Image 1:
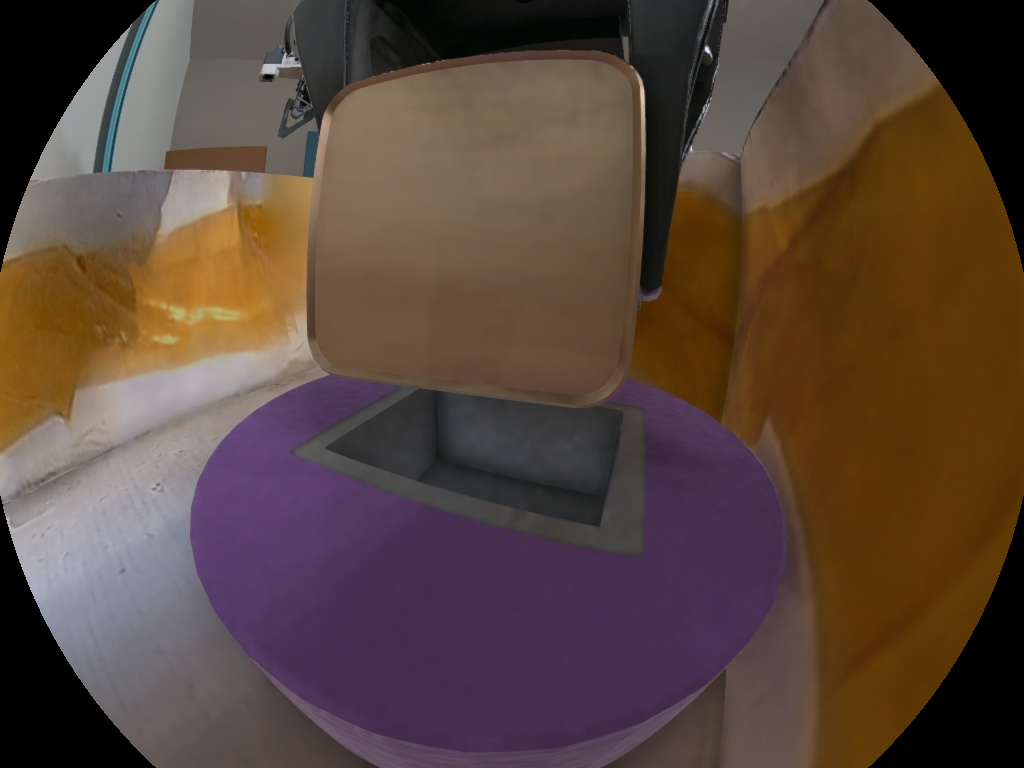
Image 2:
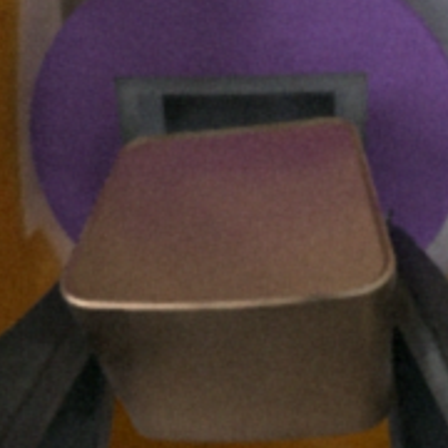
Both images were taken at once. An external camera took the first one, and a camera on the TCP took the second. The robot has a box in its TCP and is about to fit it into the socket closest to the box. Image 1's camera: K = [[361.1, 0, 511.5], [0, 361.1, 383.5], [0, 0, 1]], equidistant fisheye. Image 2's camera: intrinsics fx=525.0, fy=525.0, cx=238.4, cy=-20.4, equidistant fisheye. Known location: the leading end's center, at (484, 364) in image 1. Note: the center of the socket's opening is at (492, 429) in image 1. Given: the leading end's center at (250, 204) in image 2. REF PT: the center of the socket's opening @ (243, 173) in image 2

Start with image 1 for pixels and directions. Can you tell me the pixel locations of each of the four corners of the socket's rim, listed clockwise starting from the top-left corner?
(321, 447), (436, 378), (623, 410), (610, 528)
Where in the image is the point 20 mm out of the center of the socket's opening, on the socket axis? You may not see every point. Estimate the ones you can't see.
(497, 322)
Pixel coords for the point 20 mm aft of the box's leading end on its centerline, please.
(490, 251)
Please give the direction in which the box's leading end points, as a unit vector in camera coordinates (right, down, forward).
[-0.06, 0.96, 0.26]
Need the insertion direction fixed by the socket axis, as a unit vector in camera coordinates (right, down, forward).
[-0.06, 0.94, 0.33]
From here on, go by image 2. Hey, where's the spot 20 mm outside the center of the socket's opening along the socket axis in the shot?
(237, 223)
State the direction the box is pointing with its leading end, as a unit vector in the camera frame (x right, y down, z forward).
[0.05, -0.24, 0.97]
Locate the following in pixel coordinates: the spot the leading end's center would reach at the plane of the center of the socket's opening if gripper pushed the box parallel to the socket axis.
(253, 175)
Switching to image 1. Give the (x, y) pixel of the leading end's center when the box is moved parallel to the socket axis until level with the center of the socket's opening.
(482, 425)
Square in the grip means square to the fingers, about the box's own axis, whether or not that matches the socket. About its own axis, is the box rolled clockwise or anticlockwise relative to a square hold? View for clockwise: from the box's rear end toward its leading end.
anticlockwise
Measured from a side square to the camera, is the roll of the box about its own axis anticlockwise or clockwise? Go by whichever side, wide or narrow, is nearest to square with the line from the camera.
clockwise
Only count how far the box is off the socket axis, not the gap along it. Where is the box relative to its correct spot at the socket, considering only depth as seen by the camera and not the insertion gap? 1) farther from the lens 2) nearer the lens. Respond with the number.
1
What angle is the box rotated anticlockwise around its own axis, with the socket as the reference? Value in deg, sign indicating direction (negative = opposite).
+5.6
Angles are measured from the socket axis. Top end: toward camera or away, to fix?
toward
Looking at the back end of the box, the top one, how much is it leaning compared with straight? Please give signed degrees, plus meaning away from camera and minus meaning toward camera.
+4.0°
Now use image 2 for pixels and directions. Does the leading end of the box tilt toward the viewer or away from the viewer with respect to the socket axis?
toward
